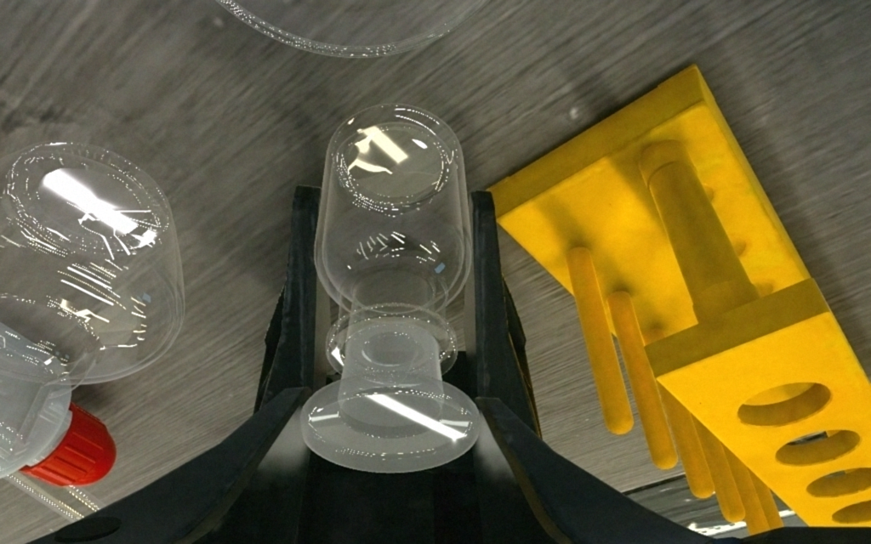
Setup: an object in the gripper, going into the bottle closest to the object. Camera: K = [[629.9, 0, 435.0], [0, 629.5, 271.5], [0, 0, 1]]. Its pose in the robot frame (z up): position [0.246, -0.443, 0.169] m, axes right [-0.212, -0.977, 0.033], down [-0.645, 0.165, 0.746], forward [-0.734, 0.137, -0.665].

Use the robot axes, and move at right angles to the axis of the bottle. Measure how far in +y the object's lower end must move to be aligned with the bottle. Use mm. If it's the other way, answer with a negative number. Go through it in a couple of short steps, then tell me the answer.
Move right ≈ -0.1 mm, along [-0.27, -0.96, 0.00]
Move away from the camera ≈ 8.4 mm, along [-0.96, 0.27, 0.00]
y: -0.1 × -0.96 + 8.4 × 0.27 = 2.4 mm
So: 2.4
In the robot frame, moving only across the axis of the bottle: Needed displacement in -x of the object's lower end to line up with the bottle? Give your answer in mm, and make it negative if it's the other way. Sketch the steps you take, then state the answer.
Move right ≈ -0.1 mm, along [-0.27, -0.96, 0.00]
Move away from the camera ≈ 8.4 mm, along [-0.96, 0.27, 0.00]
x: -0.1 × -0.27 + 8.4 × -0.96 = -8.0 mm
So: 8.0
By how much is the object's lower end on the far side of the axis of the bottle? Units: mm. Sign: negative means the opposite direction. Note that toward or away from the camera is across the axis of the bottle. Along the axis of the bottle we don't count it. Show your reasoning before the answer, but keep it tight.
Leading end at [392, 348], bottle at [392, 355]
Gap along the axis ≈ 3.8 mm
Pushed straight in, it lands at [392, 335]
Its miss has a component of 19.7 px toward the camera
Scale that way ≈ 2.36 px/mm
Offset = 19.7 / 2.36 = 8.3 mm
So: -8.3
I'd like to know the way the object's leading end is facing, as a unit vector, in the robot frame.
[0.00, -0.01, -1.00]
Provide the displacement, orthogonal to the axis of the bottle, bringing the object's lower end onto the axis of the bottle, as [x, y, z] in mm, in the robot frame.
[-8.0, 2.4, 0.0]
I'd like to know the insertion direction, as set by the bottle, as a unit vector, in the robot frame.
[0.00, 0.00, -1.00]
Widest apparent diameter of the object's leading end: 91 px
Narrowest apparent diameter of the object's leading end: 52 px
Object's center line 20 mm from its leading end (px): [390, 425]
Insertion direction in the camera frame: [-0.03, -0.75, 0.66]
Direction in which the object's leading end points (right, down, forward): [-0.02, -0.74, 0.67]
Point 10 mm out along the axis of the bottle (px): [391, 390]
